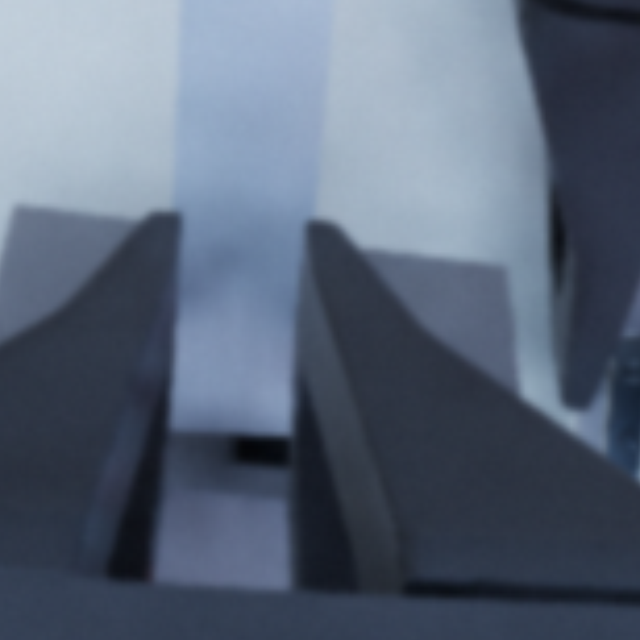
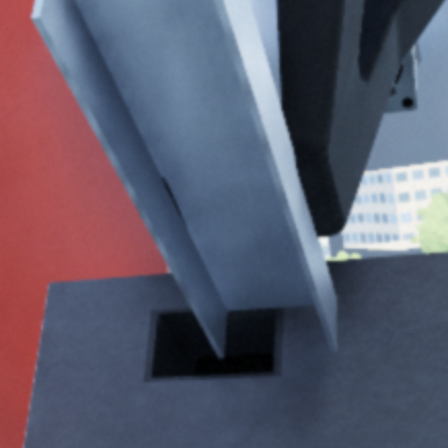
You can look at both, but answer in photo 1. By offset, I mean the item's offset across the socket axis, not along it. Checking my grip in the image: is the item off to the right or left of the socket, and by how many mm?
Left, 8.3 mm
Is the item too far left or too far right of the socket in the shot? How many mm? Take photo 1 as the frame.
Left, 8.3 mm
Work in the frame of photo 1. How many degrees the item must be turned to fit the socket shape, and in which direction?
2° clockwise
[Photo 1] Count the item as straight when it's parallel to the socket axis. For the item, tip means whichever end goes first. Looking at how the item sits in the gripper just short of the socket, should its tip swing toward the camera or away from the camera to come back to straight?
Its tip should swing 5° toward the camera.
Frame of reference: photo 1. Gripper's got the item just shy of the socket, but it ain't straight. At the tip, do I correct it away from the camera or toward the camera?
Toward
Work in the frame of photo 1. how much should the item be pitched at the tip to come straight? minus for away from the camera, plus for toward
+5°
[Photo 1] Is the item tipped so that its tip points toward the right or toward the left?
Its tip points toward the right.
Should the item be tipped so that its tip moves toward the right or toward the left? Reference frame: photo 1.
Its tip should move toward the left.
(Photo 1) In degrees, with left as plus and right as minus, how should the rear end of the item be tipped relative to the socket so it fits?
-3°
